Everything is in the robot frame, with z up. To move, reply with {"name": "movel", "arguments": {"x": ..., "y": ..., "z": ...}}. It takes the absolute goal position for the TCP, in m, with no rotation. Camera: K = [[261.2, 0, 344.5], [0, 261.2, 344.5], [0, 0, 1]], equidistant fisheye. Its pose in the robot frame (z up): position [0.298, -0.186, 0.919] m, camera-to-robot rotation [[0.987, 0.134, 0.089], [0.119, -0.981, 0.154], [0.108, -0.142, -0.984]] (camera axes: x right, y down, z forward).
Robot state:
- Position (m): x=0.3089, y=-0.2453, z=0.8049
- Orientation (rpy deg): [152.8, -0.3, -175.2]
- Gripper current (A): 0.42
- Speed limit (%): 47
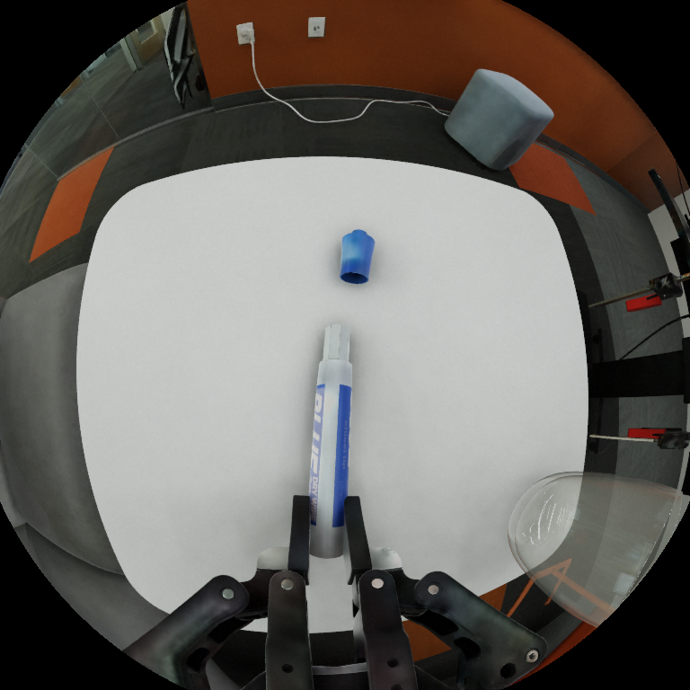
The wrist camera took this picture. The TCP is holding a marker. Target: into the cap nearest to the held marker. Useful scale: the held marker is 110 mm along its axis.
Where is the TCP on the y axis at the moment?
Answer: -0.2453 m
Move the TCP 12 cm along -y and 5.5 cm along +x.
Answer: {"name": "movel", "arguments": {"x": 0.3639, "y": -0.3653, "z": 0.8049}}
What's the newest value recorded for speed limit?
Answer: 47%
